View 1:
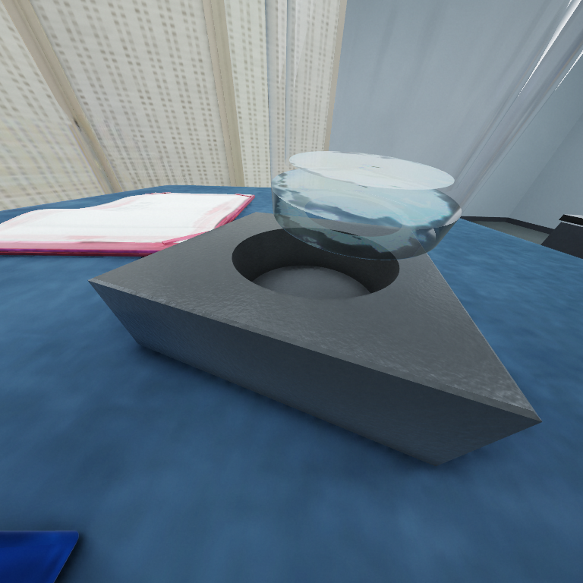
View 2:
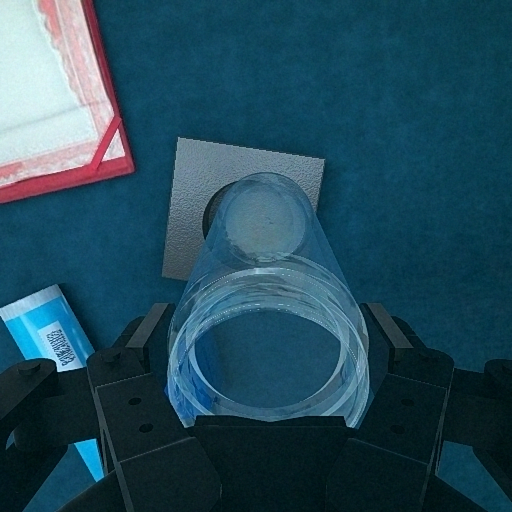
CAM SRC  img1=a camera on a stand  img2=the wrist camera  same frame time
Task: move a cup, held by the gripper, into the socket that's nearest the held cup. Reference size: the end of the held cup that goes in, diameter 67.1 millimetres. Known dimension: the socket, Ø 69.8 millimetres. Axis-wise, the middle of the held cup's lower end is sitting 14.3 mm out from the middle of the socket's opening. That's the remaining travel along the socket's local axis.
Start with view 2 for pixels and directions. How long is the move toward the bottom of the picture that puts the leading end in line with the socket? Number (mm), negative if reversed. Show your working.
Leading end at [265, 218], socket at [247, 226]
Gap along the axis ≈ 14.3 mm
Pushed straight in, it lands at [266, 216]
Its miss has a component of 10.6 px toward the top of the picture
Scale that way ≈ 1.32 px/mm
Offset = 10.6 / 1.32 = 8.0 mm
Answer: 8.0
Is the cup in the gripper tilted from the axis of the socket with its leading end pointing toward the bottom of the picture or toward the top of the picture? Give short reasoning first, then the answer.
Leading end at [265, 218]
50 mm back along its center line: [266, 240]
If it were straight, that would be at [260, 226]
The difference has a component of 13.8 px toward the bottom of the picture
At about 1.65 px/mm, that's 13.8 / 1.65 = 8.4 mm
Its tail end leans asin(8.4 / 50) = 10° that way, so its leading end points toward the top of the picture
Answer: Up
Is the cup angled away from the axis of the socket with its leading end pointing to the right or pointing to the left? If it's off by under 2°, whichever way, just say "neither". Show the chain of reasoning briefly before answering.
Leading end at [265, 218]
50 mm back along its center line: [266, 240]
If it were straight, that would be at [260, 226]
The difference has a component of 5.4 px to the right
At about 1.66 px/mm, that's 5.4 / 1.66 = 3.3 mm
Its tail end leans asin(3.3 / 50) = 4° that way, so its leading end points to the left
Answer: Left
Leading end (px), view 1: [351, 214]
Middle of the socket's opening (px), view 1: [312, 250]
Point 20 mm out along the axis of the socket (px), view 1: [317, 200]
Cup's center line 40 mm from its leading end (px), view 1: [397, 57]
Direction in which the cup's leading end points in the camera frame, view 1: [-0.05, 0.69, 0.72]
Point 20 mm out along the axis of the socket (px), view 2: [245, 230]
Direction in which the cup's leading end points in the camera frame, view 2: [0.01, -0.35, 0.94]
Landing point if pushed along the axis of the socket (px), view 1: [344, 246]
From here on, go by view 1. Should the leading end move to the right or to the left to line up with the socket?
Left
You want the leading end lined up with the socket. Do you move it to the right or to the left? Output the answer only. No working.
Left
